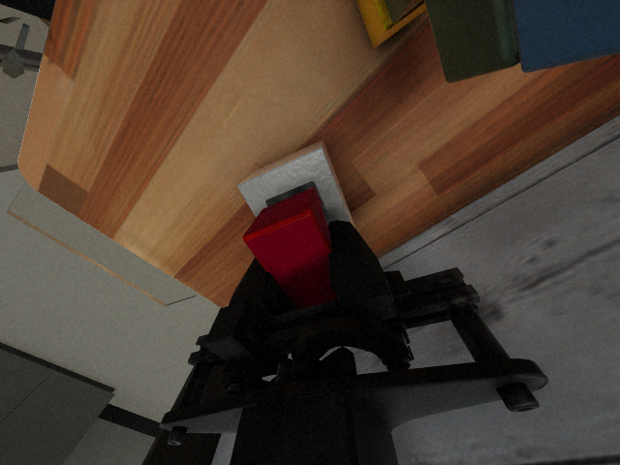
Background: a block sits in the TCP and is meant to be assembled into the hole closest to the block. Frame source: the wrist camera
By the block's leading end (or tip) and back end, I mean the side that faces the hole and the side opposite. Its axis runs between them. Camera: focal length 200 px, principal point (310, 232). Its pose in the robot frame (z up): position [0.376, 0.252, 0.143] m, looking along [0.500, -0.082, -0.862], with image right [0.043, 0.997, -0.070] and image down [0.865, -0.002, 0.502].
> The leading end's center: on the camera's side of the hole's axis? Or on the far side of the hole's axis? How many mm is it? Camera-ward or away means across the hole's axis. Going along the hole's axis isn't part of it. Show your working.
Leading end at (311, 243), hole at (309, 234)
Gap along the axis ≈ 14.1 mm
Pushed straight in, it lands at (313, 230)
Its miss has a component of 3.6 px towards the camera
Scale that way ≈ 1.39 px/mm
Offset = 3.6 / 1.39 = 2.6 mm
Answer: Camera's side, 2.6 mm
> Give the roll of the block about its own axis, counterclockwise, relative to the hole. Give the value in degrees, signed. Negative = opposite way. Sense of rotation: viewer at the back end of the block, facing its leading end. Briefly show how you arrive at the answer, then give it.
Across its leading end, its midline runs from (288, 251) to (336, 234)
Matched to the hole, that would run from (288, 251) to (337, 234)
So it's rolled about 1° counterclockwise
Answer: +1
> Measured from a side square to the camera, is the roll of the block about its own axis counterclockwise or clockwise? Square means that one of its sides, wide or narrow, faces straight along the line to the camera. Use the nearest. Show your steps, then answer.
Across its leading end, its midline runs from (288, 251) to (336, 234)
Square to the camera, that would run from (285, 240) to (338, 245)
So it's rolled about 29° counterclockwise
Answer: Counterclockwise
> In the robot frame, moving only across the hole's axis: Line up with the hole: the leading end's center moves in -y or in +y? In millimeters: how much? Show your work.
Move right ≈ -1.9 mm, along [0.15, 0.99, 0.00]
Move away from the camera ≈ 2.6 mm, along [0.99, -0.15, 0.00]
y: -1.9 × 0.99 + 2.6 × -0.15 = -2.3 mm
Answer: -y, 2.3 mm
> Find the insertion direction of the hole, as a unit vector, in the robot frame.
[0.00, 0.00, -1.00]
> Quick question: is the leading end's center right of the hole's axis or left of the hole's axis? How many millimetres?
Right, 1.9 mm
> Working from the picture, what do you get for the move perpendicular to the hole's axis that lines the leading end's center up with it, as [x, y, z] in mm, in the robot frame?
[2.3, -2.3, 0.0]
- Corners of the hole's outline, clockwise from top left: (264, 200), (313, 180), (348, 262), (306, 274)
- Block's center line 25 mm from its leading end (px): (309, 273)
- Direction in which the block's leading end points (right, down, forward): [0.06, -0.50, 0.86]
